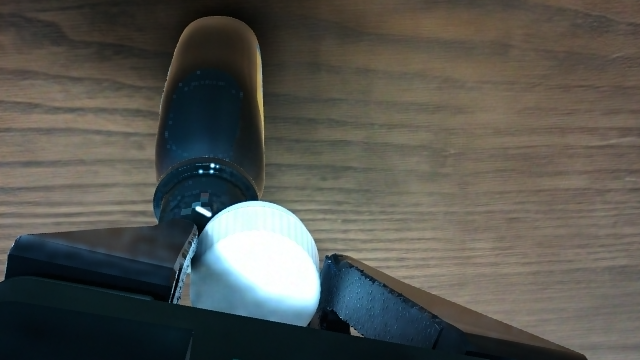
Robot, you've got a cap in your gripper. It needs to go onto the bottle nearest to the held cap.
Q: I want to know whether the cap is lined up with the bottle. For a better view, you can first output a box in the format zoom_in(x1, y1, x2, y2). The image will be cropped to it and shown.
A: zoom_in(110, 10, 460, 360)
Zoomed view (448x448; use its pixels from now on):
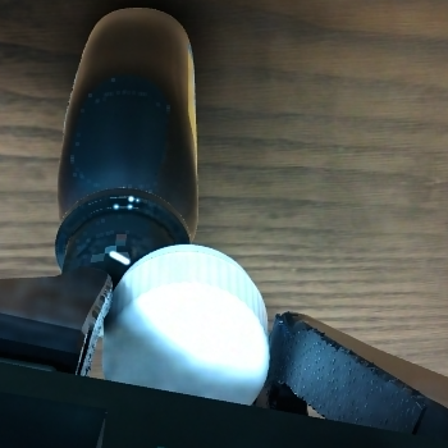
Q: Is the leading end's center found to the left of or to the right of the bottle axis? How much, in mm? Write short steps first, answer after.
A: Leading end at [186, 312], bottle at [118, 295]
Gap along the axis ≈ 7.9 mm
Pushed straight on, it lands at [186, 288]
Its miss has a component of 66.9 px right
Scale that way ≈ 4.96 px/mm
Offset = 66.9 / 4.96 = 13.5 mm
Answer: Right, 13.5 mm
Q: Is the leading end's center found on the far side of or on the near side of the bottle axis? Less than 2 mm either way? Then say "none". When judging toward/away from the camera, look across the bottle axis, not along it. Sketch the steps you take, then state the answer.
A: Leading end at [186, 312], bottle at [118, 295]
Gap along the axis ≈ 7.9 mm
Pushed straight on, it lands at [186, 288]
Its miss has a component of 9.7 px to the near side
Scale that way ≈ 3.93 px/mm
Offset = 9.7 / 3.93 = 2.5 mm
Answer: Near side
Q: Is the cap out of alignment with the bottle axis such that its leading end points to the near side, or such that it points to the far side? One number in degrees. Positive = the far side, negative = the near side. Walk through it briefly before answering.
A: Leading end at [186, 312]
20 mm back along its center line: [186, 361]
If it were straight, that would be at [185, 384]
The difference has a component of 20.8 px to the near side
At about 4.28 px/mm, that's 20.8 / 4.28 = 4.9 mm
Its rear end leans asin(4.9 / 20) = 14° that way, so its leading end points to the far side
Answer: 14
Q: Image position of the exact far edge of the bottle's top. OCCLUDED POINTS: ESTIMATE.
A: [117, 340]
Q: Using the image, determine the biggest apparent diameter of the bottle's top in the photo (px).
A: 121 px
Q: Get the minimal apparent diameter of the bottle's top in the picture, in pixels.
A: 94 px
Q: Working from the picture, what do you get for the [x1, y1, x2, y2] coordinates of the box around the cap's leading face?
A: [111, 243, 259, 378]
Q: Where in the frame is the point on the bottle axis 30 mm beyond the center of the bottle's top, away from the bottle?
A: [107, 400]
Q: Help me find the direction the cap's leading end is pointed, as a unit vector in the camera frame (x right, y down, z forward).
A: [-0.09, -0.32, 0.94]
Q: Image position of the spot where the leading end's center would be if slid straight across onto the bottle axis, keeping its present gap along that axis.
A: [116, 319]
